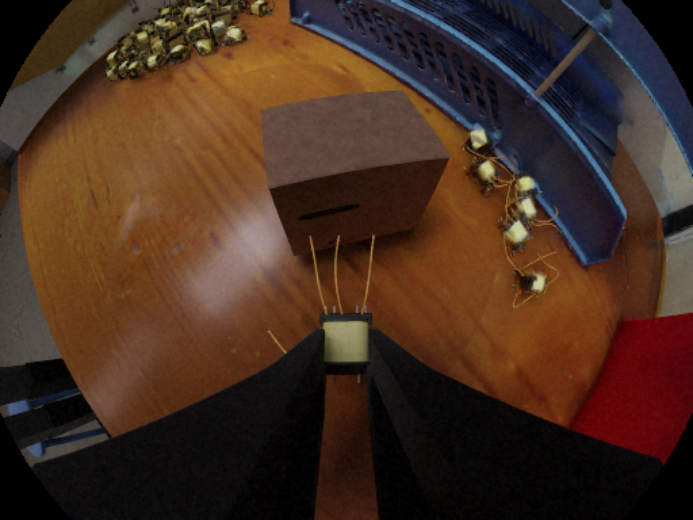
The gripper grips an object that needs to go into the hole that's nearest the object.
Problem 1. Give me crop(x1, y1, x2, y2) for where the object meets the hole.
crop(210, 170, 460, 420)
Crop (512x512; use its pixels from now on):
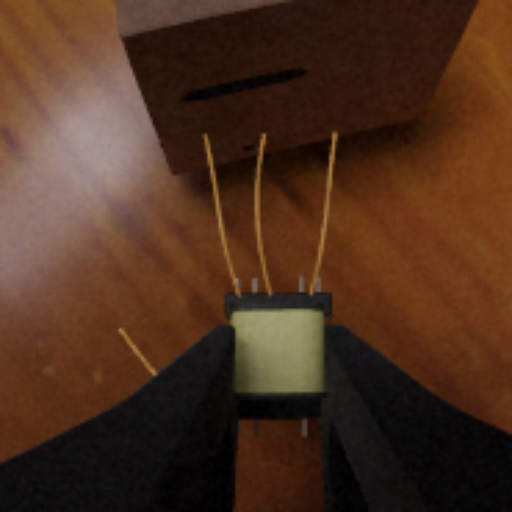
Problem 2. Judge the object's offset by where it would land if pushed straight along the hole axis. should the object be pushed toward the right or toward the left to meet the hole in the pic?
toward the left
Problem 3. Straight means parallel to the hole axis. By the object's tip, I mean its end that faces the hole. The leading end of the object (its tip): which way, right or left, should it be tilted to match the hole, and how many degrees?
Left, 15°
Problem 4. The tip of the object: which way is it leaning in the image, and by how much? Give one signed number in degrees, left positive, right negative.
-15°
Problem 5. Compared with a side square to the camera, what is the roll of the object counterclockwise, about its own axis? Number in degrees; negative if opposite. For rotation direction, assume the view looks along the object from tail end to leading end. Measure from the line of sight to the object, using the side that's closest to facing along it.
2
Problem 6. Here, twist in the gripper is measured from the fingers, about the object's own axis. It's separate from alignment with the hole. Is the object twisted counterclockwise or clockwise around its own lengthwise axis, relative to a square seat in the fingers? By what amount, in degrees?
2° counterclockwise
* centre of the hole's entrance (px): (244, 84)
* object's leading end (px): (270, 133)
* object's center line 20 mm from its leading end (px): (270, 249)
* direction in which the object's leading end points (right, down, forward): [-0.01, -0.93, 0.37]
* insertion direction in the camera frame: [-0.26, -0.89, 0.38]
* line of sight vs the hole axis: 57°
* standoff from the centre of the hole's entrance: 10.7 mm
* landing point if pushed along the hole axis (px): (254, 82)
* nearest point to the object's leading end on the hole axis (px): (258, 136)
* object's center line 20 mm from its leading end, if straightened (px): (303, 244)
